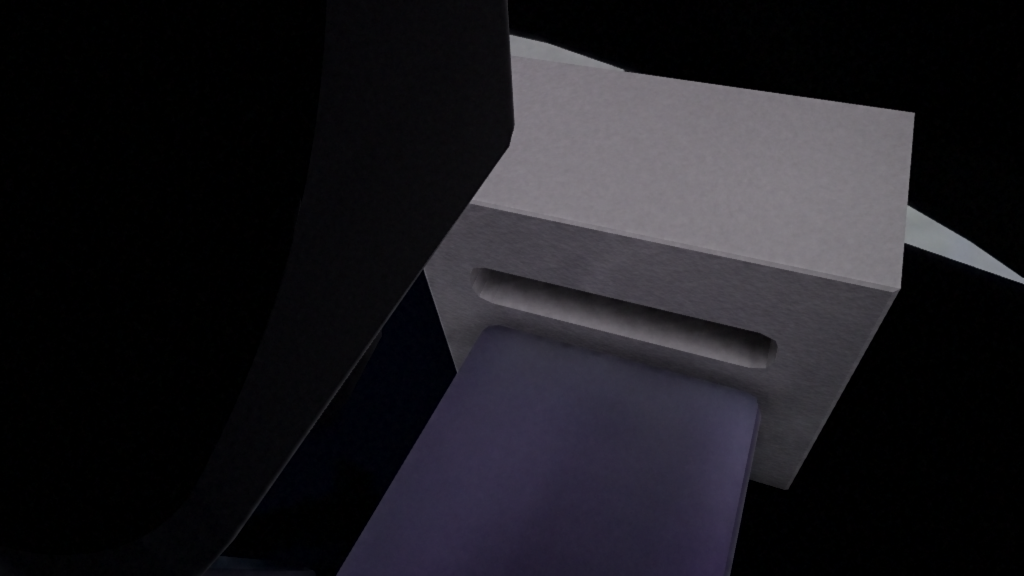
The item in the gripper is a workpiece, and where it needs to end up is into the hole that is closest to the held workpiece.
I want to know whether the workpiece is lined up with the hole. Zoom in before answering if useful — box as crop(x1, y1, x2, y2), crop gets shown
crop(400, 56, 920, 576)
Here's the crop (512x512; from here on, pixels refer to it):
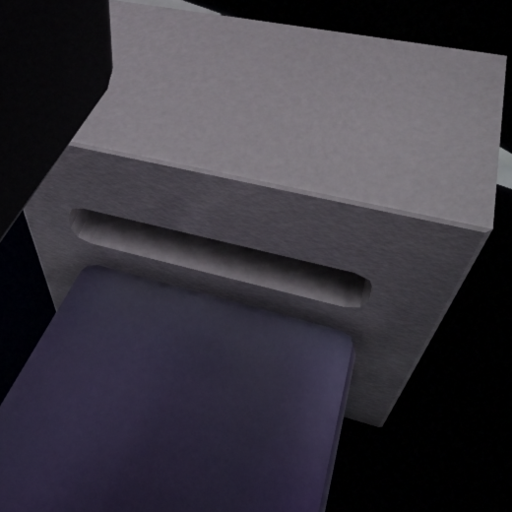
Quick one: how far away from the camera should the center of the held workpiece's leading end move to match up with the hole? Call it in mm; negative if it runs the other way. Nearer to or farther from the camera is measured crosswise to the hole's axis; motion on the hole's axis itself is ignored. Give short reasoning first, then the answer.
Leading end at [213, 306], hole at [210, 256]
Gap along the axis ≈ 0.9 mm
Pushed straight in, it lands at [214, 302]
Its miss has a component of 42.5 px away from the camera
Scale that way ≈ 2.39 px/mm
Offset = 42.5 / 2.39 = 17.8 mm
Answer: -17.8
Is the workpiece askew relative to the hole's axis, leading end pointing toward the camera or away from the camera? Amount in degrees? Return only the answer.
10° away
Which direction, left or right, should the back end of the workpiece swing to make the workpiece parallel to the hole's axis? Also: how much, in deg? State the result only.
3° right
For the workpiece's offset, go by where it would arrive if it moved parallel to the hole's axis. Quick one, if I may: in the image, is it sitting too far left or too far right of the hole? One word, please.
right
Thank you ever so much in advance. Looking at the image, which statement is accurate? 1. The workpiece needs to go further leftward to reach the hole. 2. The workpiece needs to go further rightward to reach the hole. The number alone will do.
1
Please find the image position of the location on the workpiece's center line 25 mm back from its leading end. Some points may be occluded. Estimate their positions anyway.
[178, 394]
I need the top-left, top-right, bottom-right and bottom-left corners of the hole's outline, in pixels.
[65, 204], [377, 278], [365, 312], [73, 239]
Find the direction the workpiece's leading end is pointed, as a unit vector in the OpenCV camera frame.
[0.38, -0.64, 0.66]
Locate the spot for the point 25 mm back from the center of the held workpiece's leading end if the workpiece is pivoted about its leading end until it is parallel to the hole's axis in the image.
[180, 406]
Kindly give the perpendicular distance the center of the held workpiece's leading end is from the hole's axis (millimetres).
18.2
